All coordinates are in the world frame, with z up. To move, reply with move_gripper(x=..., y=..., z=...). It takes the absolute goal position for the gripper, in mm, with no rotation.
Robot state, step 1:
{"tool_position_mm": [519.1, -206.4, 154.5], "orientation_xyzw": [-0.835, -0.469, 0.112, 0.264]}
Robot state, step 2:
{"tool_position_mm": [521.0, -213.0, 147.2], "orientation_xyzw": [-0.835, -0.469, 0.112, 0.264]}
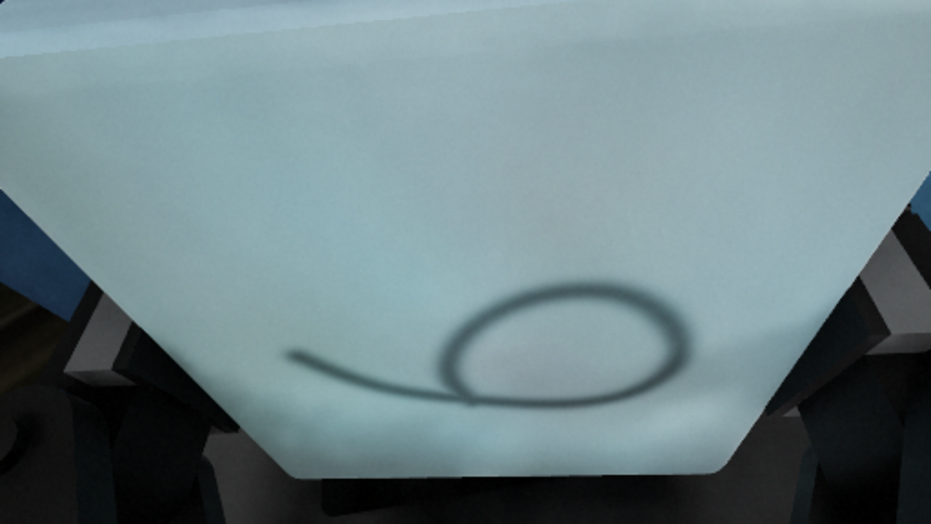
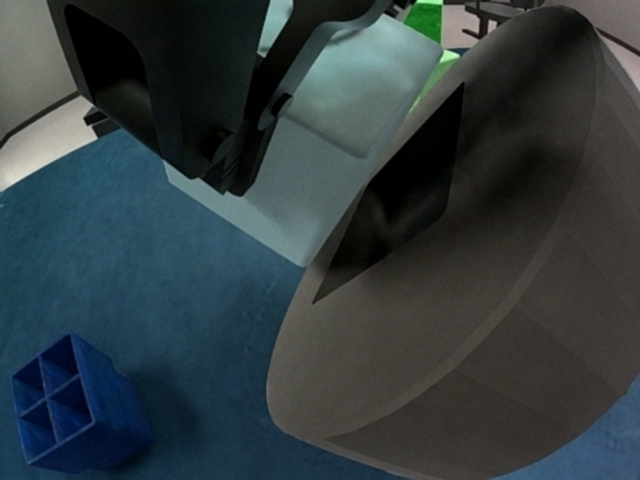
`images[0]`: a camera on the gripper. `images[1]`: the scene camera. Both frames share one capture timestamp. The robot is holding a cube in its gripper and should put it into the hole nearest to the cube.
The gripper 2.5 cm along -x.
move_gripper(x=496.0, y=-213.0, z=147.2)
